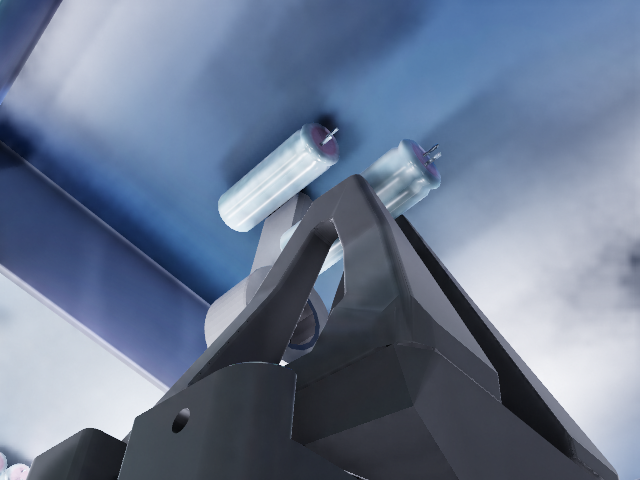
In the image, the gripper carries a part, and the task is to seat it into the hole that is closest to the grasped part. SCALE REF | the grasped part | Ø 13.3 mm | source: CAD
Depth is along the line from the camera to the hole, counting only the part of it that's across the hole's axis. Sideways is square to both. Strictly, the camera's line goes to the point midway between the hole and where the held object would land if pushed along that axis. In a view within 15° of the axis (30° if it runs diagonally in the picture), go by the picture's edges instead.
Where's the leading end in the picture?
[297, 257]
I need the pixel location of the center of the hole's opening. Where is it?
[290, 314]
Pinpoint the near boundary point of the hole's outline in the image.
[272, 328]
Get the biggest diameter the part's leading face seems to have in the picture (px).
54
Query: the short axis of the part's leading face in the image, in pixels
23
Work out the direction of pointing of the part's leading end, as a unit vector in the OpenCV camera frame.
[-0.73, 0.56, 0.39]
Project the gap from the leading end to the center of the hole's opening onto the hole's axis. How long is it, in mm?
10.2 mm
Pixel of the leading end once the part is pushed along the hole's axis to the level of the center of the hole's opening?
[271, 276]
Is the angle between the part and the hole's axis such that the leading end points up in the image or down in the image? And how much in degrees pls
1° down
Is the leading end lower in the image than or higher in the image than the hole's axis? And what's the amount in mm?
10.9 mm higher
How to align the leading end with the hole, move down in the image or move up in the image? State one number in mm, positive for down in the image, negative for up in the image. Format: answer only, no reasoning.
10.9
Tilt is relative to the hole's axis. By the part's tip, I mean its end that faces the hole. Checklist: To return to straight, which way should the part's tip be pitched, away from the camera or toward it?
The tip should be pitched 12° away from the camera.
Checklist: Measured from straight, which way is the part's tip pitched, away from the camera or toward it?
The tip is pitched 12° toward the camera.
